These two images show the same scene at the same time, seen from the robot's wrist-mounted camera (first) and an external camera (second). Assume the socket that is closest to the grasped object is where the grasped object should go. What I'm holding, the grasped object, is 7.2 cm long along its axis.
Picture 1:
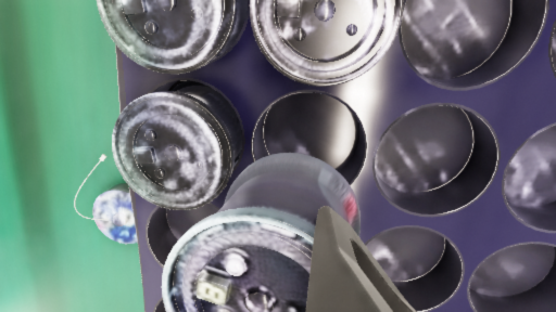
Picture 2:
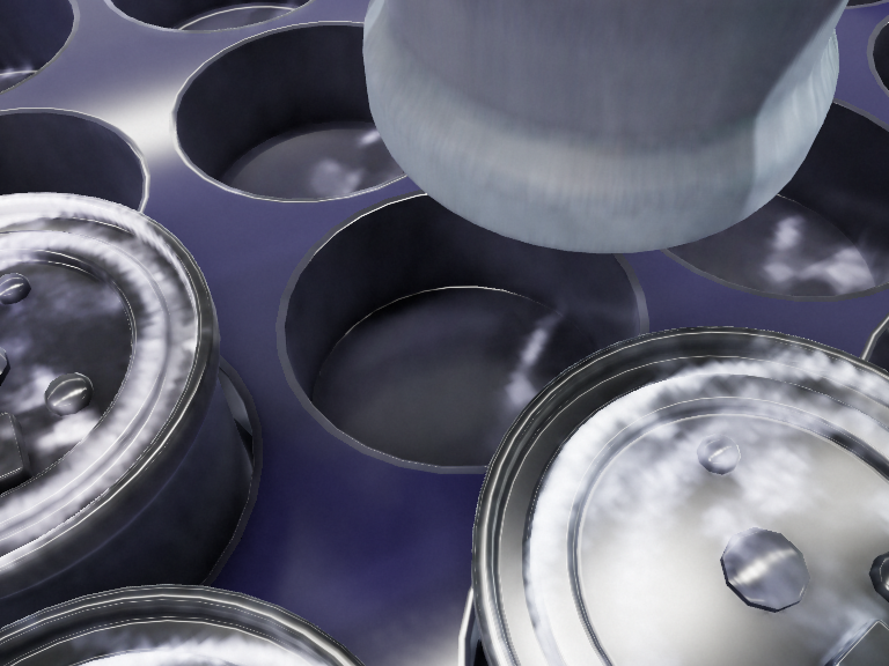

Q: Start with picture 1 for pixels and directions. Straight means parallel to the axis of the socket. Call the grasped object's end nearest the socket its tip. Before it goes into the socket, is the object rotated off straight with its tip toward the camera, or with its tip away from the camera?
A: It's rotated with its tip away from the camera.
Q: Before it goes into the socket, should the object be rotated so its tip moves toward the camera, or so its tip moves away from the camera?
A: It should be rotated so its tip moves toward the camera.
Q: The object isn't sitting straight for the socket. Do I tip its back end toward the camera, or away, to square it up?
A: Away
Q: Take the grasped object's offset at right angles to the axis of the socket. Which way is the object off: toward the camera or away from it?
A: Away from the camera, 20.9 mm.
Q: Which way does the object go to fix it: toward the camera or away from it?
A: Toward the camera, 20.9 mm.
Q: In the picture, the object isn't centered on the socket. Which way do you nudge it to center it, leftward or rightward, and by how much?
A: Rightward, 3.3 mm
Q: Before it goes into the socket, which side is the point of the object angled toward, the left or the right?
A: It's angled toward the right.
